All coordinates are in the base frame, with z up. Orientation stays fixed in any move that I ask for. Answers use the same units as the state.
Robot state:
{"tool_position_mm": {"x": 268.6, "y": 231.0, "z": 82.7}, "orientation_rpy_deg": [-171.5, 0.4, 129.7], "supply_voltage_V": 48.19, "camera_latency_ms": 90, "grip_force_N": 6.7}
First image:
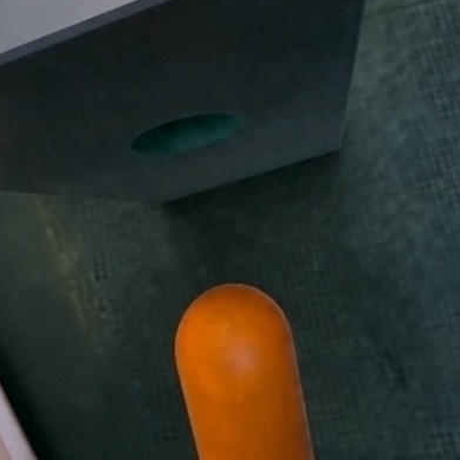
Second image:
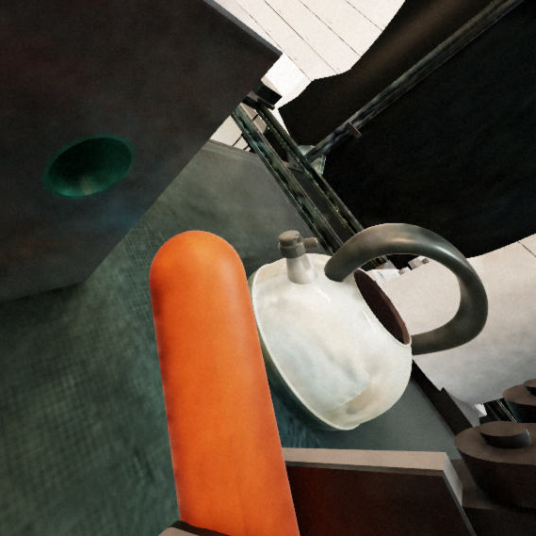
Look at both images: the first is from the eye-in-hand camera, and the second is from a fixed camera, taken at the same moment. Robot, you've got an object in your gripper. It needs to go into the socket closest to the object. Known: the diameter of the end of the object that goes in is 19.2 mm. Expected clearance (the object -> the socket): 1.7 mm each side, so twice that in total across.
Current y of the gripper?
231.0 mm
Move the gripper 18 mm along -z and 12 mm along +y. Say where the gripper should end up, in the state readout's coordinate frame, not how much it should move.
{"x": 268.6, "y": 243.0, "z": 64.7}
